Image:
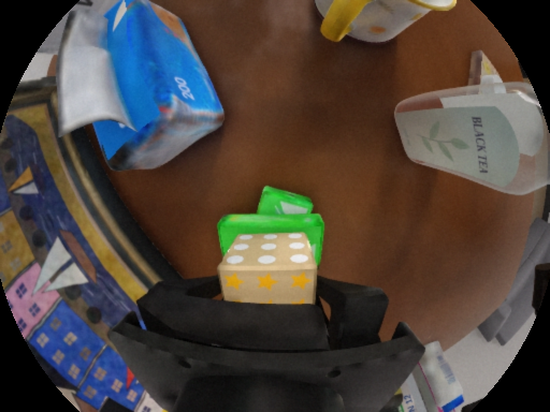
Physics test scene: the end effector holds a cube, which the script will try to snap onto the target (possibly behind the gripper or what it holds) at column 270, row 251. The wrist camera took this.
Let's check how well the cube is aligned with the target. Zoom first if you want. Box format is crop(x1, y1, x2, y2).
crop(180, 170, 380, 370)
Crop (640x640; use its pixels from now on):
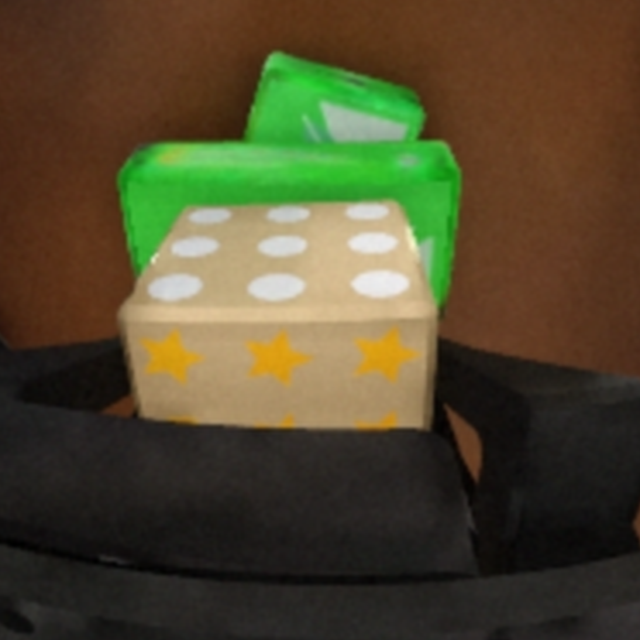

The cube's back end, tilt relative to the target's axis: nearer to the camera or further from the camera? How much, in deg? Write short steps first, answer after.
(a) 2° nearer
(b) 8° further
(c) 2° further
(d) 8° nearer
If it were straight, the cube would be seen about 37° from end-on
It's seen about 29° from end-on
Its back end leans 37 - 29 = 8° nearer to the camera, so its leading end points further from the camera
Answer: d

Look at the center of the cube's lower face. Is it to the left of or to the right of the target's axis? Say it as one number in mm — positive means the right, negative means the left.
2.3

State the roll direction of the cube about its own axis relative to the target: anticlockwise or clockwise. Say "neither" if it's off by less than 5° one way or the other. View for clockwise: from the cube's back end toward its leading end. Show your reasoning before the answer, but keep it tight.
Across its leading end, its midline runs from [193, 300] to [400, 295]
Matched to the target, that would run from [193, 297] to [400, 298]
So it's rolled about 2° anticlockwise
Answer: neither

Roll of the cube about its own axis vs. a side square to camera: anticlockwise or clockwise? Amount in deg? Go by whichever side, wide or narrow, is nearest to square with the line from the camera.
8° anticlockwise

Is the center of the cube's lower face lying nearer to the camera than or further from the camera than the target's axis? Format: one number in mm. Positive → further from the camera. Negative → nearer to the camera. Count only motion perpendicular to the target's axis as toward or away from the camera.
8.1

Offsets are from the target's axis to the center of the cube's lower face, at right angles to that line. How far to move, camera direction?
8.1 mm toward the camera.
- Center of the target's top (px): [289, 261]
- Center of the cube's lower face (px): [295, 299]
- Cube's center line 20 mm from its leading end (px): [291, 341]
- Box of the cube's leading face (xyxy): [182, 198, 400, 381]
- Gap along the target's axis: 5.3 mm
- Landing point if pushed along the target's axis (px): [296, 287]
